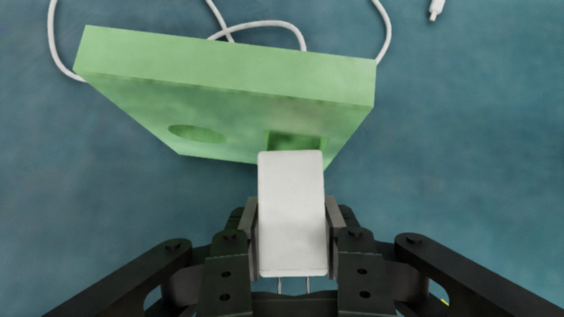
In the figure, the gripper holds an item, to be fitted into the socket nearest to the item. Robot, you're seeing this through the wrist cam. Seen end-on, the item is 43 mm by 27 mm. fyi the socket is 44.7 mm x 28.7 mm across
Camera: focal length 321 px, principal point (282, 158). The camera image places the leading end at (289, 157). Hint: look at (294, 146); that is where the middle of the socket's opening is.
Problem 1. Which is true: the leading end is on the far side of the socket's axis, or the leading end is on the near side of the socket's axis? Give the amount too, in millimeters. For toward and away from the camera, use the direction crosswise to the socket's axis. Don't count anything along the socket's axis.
Near side, 1.7 mm
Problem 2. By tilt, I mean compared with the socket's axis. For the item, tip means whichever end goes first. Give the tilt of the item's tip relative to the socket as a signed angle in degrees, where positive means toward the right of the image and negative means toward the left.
-9°
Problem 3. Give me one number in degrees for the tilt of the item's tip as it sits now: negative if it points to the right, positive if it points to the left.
+9°
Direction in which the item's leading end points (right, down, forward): [-0.03, -0.99, 0.15]
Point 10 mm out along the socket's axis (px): (291, 166)
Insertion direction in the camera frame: [0.12, -0.97, 0.22]
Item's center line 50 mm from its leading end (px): (292, 266)
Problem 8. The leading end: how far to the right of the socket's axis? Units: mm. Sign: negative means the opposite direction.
-1.6
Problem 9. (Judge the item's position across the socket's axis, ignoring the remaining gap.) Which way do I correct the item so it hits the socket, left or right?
right
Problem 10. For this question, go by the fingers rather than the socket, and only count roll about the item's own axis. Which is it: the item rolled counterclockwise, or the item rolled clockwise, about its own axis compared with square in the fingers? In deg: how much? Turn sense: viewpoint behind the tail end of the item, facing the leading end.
0°
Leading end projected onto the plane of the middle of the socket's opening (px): (291, 145)
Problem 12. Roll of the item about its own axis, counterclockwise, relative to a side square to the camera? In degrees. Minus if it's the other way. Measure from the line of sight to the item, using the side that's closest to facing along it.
0
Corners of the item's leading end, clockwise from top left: (257, 150), (322, 148), (314, 162), (264, 164)
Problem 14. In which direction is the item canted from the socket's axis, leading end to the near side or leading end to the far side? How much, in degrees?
Near side, 4°
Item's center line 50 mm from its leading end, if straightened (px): (276, 266)
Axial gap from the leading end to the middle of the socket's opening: 6.0 mm
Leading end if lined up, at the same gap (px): (292, 158)
